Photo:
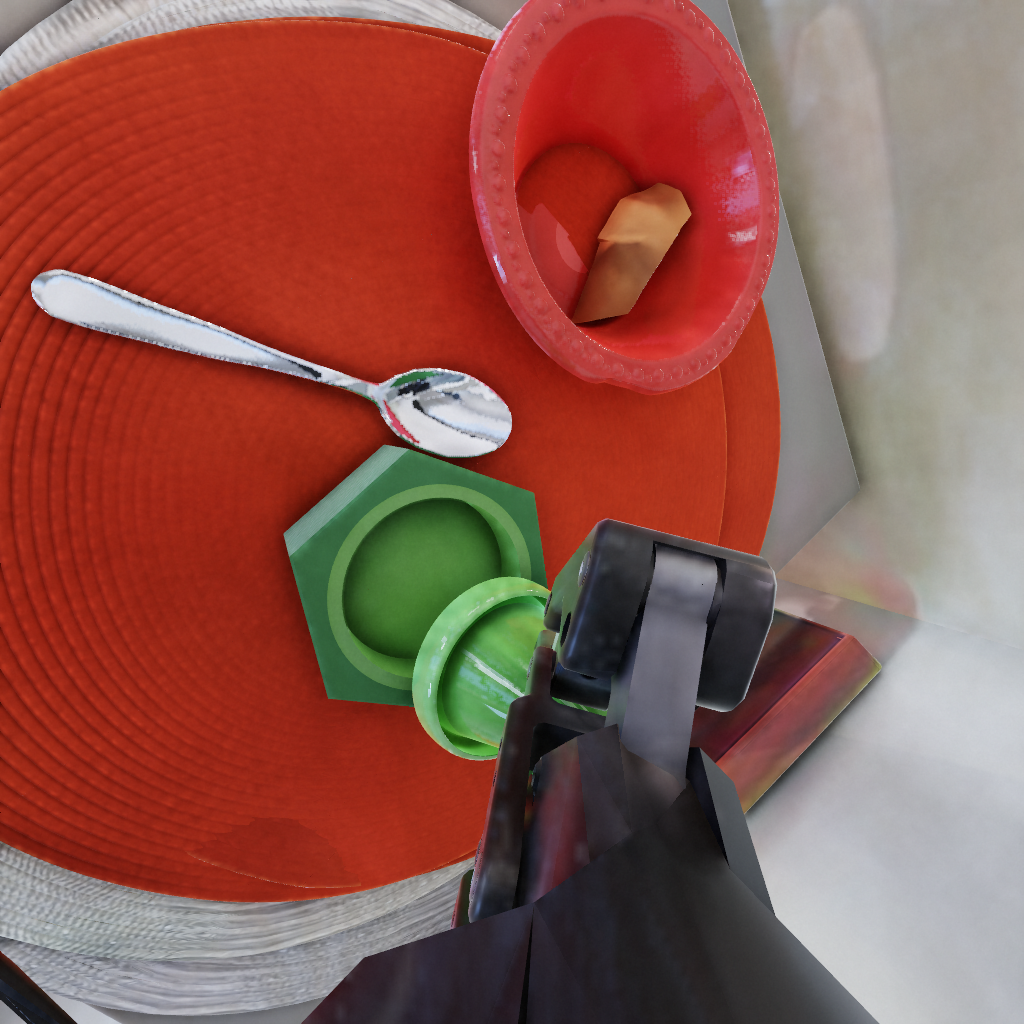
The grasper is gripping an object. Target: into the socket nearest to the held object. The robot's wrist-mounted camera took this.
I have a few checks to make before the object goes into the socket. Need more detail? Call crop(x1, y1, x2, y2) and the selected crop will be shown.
crop(170, 360, 650, 840)
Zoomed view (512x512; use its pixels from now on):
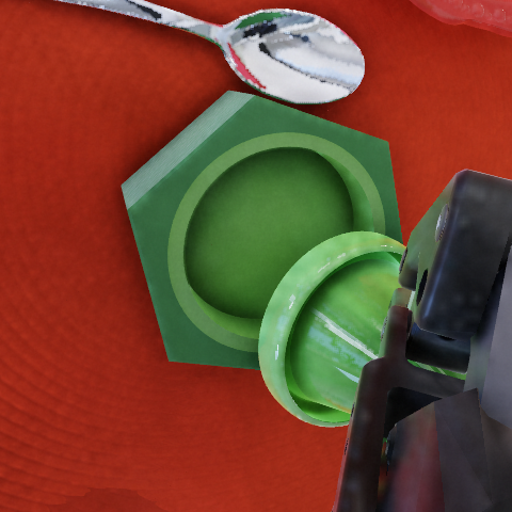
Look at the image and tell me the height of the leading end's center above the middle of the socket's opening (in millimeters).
10.6
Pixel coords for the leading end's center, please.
[344, 322]
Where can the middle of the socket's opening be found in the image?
[285, 245]
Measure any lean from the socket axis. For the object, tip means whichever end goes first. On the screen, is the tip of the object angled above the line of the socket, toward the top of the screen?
Yes
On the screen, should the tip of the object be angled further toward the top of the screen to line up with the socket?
No
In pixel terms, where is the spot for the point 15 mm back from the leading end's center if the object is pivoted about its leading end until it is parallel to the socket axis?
[362, 340]
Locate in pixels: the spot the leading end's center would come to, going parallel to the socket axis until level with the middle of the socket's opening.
[333, 310]
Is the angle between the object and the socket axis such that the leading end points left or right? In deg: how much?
9° left
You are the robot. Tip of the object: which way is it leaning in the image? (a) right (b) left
b
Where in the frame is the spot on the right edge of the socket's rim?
[374, 231]
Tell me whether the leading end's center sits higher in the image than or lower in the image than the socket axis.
Lower
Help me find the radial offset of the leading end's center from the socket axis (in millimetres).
34.4
